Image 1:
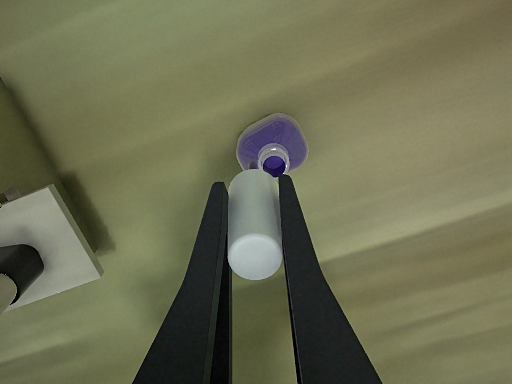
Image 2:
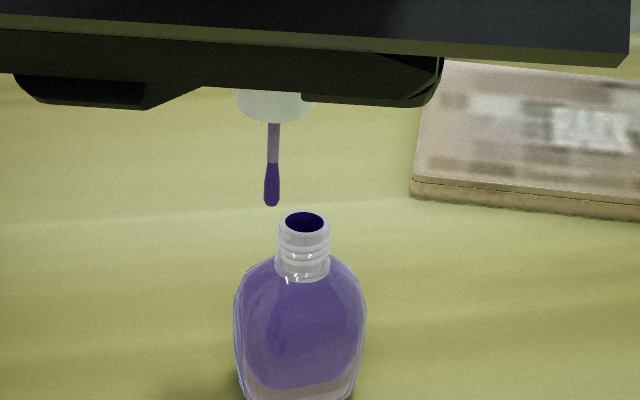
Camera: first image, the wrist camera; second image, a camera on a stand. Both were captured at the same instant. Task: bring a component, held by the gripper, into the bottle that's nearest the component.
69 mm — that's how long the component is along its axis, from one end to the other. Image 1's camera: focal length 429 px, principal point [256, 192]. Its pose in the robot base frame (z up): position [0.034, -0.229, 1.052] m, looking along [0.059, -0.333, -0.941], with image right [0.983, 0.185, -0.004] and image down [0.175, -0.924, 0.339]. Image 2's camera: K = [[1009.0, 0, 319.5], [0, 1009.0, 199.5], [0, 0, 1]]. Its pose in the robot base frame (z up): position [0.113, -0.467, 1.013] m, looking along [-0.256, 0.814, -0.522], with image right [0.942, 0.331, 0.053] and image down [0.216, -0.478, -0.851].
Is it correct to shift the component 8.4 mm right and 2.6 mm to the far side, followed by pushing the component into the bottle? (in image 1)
No. Tilt the component's rear end 5 deg to the near side, pivoting on its leading end. Then make that move, and guide it straight in.
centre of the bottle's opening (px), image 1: [274, 166]
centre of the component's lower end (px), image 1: [253, 163]
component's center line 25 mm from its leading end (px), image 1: [253, 189]
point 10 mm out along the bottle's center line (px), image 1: [275, 174]
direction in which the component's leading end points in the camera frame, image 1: [-0.01, -0.41, 0.91]
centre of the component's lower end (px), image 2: [271, 203]
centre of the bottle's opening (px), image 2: [304, 221]
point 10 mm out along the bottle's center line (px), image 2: [306, 185]
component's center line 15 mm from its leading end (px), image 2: [273, 150]
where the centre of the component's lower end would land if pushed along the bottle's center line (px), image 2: [271, 212]
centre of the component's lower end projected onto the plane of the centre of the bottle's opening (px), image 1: [253, 161]
